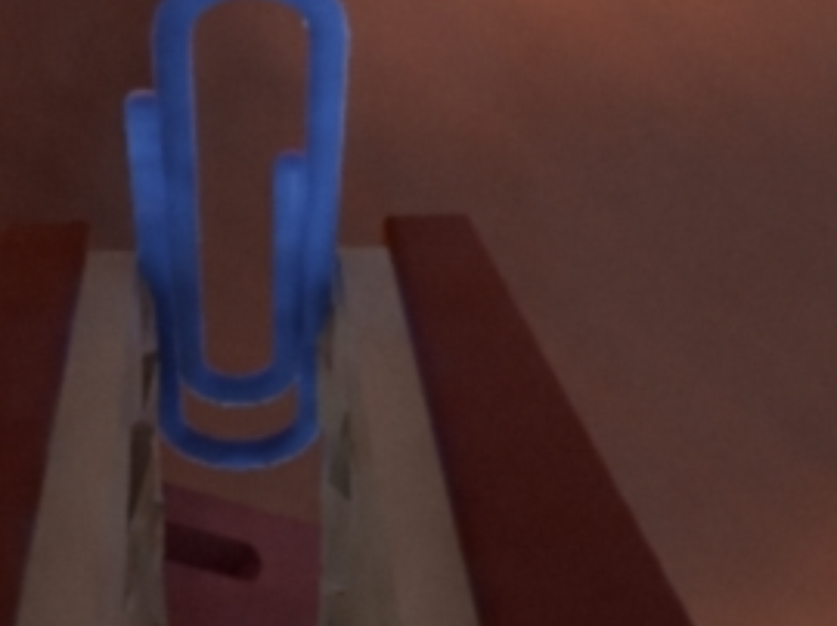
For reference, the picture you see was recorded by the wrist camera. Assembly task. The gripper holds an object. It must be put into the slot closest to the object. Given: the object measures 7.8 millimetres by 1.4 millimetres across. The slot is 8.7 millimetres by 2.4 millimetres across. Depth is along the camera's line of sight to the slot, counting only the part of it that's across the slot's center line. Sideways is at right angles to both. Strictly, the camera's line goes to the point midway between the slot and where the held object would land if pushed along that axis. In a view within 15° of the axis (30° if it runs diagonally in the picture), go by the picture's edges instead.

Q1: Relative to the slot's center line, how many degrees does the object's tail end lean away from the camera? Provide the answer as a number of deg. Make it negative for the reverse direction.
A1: -16

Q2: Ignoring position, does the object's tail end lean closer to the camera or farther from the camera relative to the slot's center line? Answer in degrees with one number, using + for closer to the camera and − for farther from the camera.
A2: +16

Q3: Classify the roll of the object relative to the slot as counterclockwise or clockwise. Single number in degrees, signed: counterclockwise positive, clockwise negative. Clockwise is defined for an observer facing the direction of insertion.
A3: 0

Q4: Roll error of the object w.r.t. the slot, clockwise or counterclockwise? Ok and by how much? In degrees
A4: 0 deg

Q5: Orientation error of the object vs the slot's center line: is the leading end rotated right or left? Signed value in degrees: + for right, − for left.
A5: +21

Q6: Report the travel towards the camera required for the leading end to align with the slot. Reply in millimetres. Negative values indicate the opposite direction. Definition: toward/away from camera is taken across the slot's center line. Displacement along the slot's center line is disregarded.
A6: 0.0

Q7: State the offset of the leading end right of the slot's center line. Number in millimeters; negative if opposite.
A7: -0.3
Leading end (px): (240, 463)
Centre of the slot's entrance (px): (182, 544)
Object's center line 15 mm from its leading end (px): (236, 239)
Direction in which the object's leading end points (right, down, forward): [0.03, 0.56, 0.83]
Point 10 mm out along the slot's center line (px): (274, 429)
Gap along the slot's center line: 7.0 mm
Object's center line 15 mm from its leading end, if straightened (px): (405, 254)
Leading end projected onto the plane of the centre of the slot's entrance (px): (178, 541)
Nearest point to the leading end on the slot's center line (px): (244, 467)
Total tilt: 26 deg
